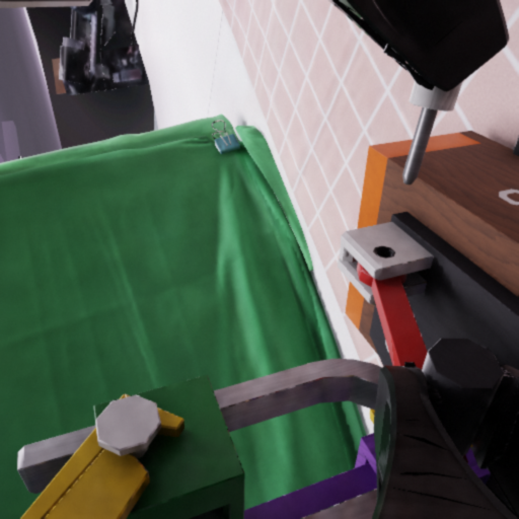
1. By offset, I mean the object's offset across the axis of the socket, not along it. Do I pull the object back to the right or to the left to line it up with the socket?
left
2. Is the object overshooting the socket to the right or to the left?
right
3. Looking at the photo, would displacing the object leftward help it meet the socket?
Yes
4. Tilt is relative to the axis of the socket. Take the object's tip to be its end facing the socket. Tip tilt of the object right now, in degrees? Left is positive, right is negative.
+5°
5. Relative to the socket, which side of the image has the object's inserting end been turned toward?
Left
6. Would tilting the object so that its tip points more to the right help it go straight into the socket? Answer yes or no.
yes
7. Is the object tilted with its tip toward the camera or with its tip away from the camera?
It's tilted 10° with its tip toward the camera.
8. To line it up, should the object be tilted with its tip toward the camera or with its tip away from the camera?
Tilt it 10° with its tip away from the camera.
